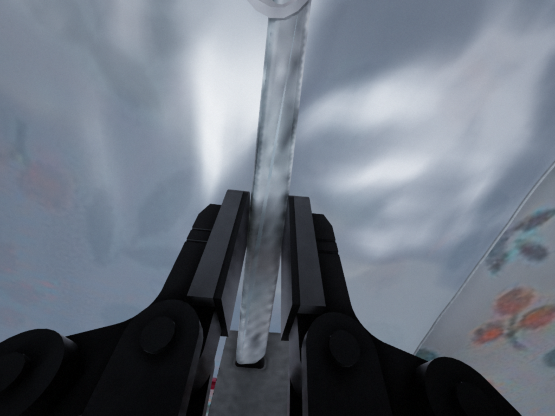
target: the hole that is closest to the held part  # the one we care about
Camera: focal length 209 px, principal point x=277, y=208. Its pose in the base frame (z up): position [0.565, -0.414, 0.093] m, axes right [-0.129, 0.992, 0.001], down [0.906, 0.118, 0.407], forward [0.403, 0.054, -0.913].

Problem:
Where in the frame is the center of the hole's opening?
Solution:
x=249, y=361

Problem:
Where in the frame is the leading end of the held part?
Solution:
x=250, y=359

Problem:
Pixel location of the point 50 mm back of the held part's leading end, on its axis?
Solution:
x=257, y=300

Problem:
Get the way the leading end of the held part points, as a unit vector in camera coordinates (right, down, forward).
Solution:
[-0.12, 0.88, 0.47]

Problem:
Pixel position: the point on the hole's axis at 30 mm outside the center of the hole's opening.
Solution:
x=254, y=325

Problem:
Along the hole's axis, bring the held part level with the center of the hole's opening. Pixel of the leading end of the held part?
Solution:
x=250, y=361

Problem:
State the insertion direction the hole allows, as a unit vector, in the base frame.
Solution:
[1.00, 0.00, 0.00]

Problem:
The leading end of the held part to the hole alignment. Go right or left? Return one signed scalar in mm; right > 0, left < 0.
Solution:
0

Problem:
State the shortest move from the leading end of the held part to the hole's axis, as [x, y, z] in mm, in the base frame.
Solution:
[0.0, -0.4, 0.0]

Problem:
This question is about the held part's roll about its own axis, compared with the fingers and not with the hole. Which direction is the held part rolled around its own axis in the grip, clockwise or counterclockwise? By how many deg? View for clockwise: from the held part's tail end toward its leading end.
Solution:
Counterclockwise, 15°

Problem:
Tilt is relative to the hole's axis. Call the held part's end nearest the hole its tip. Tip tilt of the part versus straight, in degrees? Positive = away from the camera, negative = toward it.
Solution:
+4°

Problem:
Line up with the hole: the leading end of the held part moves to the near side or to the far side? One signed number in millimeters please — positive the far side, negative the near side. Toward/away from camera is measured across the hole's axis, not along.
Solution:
0

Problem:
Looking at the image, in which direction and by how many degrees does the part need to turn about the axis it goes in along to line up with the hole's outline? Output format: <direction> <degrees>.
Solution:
clockwise 15

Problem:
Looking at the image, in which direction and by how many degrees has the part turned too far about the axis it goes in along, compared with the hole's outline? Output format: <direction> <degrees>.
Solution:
counterclockwise 15

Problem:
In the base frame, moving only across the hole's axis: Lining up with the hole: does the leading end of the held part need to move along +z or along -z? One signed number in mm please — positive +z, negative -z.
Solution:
0

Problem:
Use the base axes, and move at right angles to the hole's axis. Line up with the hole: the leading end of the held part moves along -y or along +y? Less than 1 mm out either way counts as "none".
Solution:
none
